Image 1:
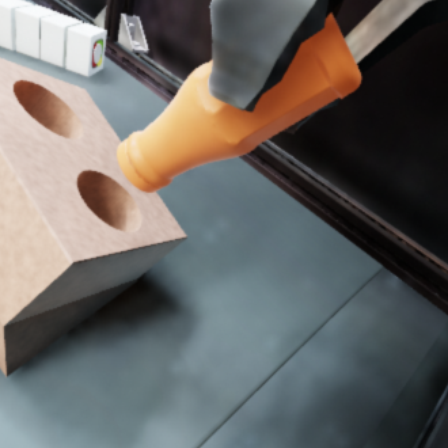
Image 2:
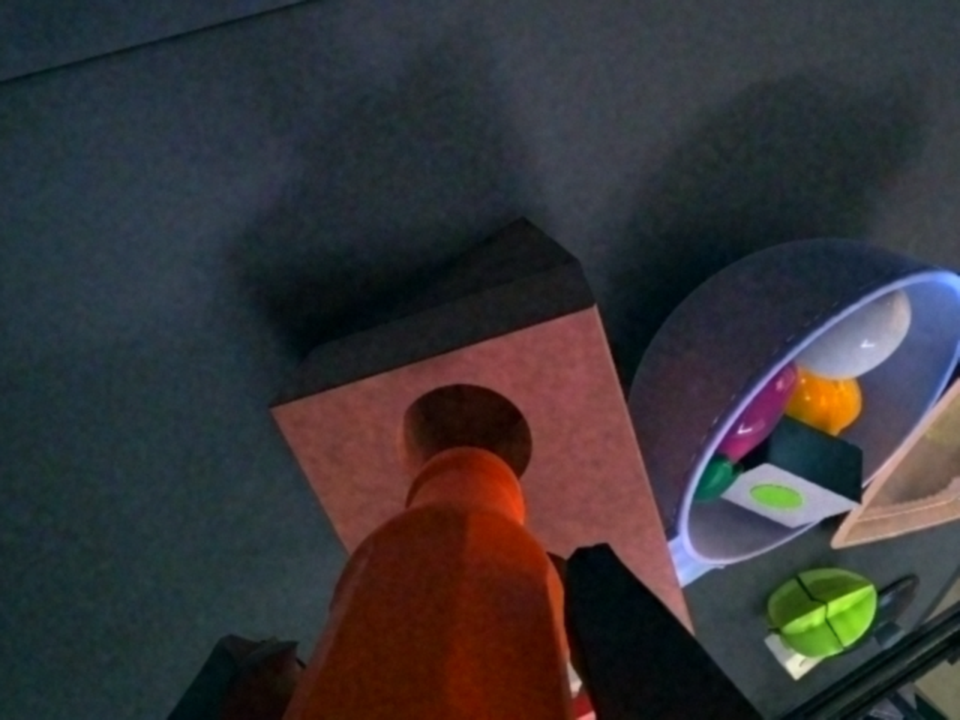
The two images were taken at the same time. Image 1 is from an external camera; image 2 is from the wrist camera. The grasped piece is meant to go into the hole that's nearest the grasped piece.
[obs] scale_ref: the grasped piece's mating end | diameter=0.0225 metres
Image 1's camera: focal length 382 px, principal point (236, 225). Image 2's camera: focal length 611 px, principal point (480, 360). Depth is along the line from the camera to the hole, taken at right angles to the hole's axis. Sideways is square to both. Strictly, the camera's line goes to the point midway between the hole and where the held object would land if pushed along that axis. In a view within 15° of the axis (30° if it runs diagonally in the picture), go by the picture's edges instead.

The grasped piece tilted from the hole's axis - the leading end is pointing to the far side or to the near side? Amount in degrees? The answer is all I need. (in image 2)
Far side, 13°
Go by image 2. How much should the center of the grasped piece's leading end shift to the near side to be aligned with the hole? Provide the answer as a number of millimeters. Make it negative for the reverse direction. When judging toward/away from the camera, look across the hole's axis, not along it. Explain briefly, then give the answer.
Image 2: leading end at (466, 497), hole at (463, 445)
Image 1: leading end at (138, 168), hole at (111, 200)
Let g be the gap along the axis, d the offset away from image 2's camera, and s the offset to the right in image 2
s ≈ 1.8 mm
In image 2 it looks 9.3 mm out along the axis: 0.52 g + 0.85 d - 0.01 s = 9.3
In image 1 it looks 14.4 mm out along the axis: 0.87 g + 0.38 d - 0.31 s = 14.4
Solving: g = 16.9 mm, d = 0.6 mm
=> 0.6
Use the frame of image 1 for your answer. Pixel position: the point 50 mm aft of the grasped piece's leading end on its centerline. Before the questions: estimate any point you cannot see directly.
(259, 88)
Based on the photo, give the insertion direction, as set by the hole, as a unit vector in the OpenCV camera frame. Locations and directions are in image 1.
[-0.75, 0.59, 0.31]
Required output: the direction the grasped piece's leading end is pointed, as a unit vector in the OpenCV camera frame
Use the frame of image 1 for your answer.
[-0.82, 0.40, 0.42]
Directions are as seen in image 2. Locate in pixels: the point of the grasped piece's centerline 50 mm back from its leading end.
(438, 692)
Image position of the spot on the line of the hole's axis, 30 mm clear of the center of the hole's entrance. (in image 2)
(449, 541)
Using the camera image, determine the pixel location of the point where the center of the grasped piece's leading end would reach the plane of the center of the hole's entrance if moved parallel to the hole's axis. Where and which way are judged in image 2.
(472, 448)
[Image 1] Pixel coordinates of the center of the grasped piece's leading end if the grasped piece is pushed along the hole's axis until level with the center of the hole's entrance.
(106, 197)
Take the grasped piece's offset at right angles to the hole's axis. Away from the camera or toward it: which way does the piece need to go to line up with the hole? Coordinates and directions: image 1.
away
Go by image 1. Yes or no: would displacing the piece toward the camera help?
No
